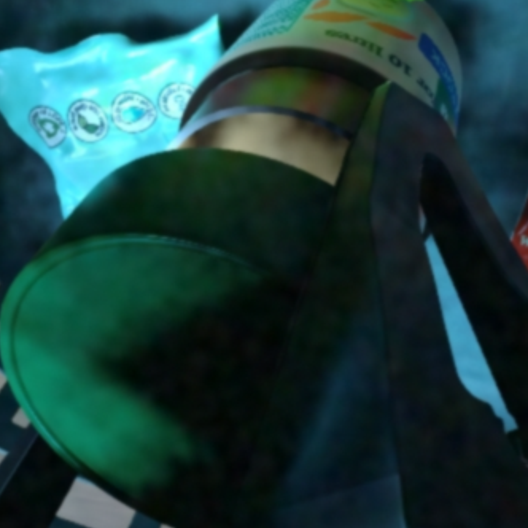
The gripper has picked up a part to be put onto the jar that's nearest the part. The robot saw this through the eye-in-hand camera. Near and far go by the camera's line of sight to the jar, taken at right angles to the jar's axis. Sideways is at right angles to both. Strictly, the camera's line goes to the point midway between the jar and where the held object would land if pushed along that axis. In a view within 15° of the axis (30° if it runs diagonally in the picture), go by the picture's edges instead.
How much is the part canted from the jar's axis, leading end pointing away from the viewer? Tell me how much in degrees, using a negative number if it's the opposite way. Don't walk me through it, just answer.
-1

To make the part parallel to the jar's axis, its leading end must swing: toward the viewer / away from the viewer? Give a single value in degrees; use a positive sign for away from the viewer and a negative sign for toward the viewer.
1

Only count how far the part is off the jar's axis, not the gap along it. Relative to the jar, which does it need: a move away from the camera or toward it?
away

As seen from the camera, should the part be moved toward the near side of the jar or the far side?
far
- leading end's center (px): (244, 313)
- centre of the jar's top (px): (280, 228)
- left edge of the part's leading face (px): (70, 229)
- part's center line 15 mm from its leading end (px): (211, 383)
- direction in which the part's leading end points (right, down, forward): [0.24, -0.46, 0.86]
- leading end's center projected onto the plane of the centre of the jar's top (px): (292, 211)
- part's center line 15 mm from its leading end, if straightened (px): (212, 382)
